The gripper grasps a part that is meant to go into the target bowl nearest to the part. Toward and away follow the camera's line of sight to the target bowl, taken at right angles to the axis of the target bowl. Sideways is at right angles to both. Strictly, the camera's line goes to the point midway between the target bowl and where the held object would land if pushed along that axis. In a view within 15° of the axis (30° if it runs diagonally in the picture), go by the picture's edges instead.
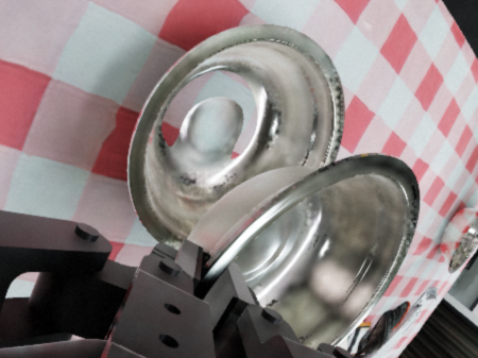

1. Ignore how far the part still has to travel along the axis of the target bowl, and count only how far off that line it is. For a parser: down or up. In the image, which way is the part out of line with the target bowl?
down
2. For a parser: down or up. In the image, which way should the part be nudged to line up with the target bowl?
up
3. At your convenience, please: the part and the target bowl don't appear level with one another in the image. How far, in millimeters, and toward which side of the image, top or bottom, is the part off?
Toward the bottom, 33.1 mm
